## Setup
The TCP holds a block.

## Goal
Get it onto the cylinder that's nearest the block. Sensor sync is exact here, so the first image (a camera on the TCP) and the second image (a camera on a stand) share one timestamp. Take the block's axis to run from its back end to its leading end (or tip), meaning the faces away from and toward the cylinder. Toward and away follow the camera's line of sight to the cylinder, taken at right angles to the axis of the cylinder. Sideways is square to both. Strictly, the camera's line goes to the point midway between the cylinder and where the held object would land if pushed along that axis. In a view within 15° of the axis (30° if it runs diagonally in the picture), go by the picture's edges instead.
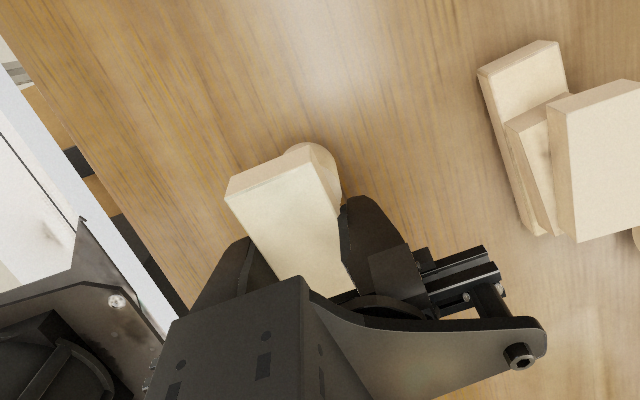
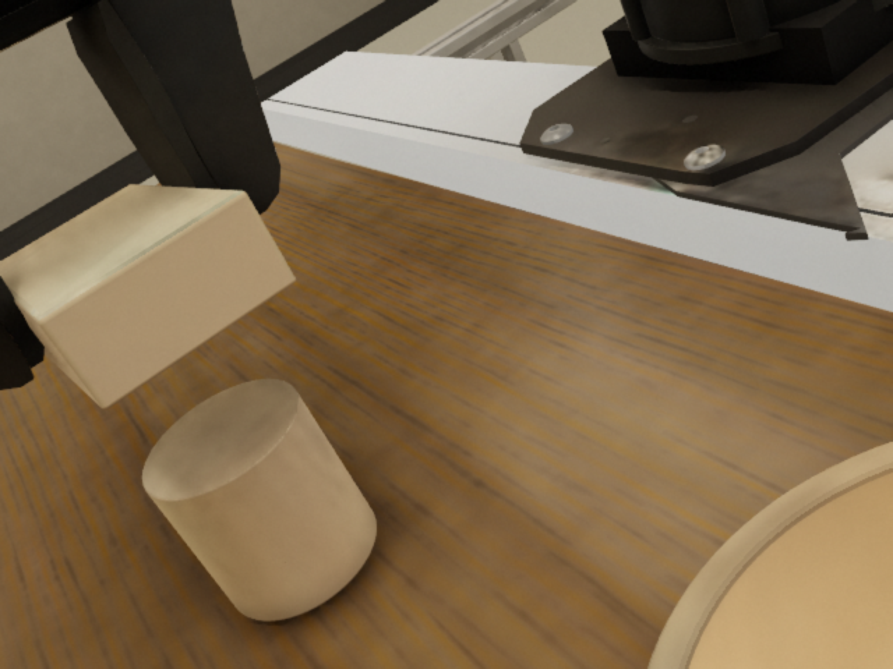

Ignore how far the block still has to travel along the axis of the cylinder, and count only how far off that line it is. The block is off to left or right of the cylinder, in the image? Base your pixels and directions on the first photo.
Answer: Left

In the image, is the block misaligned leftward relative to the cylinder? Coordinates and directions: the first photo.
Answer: Yes

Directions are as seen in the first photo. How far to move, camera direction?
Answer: 1.6 mm toward the camera.

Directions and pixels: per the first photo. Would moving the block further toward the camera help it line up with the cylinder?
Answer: Yes

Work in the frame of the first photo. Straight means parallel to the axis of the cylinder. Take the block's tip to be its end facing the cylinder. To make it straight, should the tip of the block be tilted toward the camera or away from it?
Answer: The tip should be tilted 5° away from the camera.
